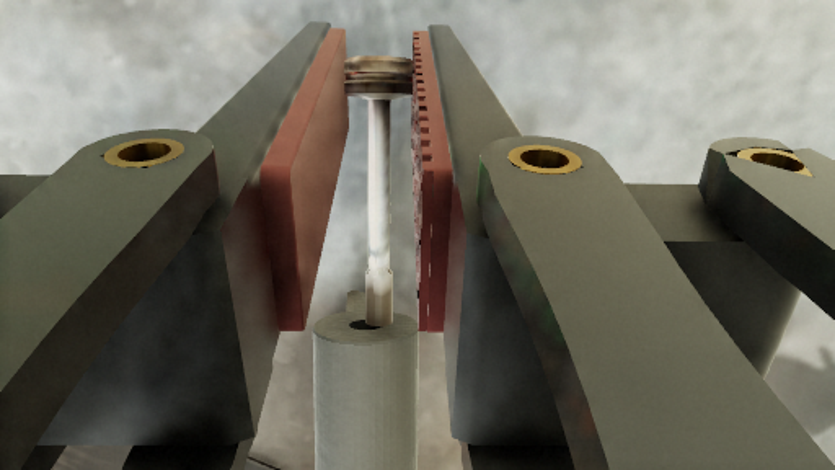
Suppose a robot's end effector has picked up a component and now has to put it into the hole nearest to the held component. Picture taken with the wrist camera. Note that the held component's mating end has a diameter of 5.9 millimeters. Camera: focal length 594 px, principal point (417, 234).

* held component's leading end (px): (379, 322)
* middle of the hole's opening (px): (366, 324)
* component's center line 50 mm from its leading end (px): (379, 86)
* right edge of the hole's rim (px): (383, 324)
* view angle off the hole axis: 72°
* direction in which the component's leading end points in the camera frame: [-0.01, 0.99, 0.17]
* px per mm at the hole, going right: 4.5
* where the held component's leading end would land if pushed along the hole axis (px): (379, 327)
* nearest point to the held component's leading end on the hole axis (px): (366, 319)
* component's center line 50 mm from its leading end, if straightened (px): (379, 86)
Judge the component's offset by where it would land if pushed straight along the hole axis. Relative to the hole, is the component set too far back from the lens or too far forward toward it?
Too far forward toward the lens, 2.1 mm.
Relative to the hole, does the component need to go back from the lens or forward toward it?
Back from the lens, 2.1 mm.
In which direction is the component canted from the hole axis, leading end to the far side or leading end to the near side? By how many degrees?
far side, 1°
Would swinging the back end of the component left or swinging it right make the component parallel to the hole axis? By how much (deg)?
0°
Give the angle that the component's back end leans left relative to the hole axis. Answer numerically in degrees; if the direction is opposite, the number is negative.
0
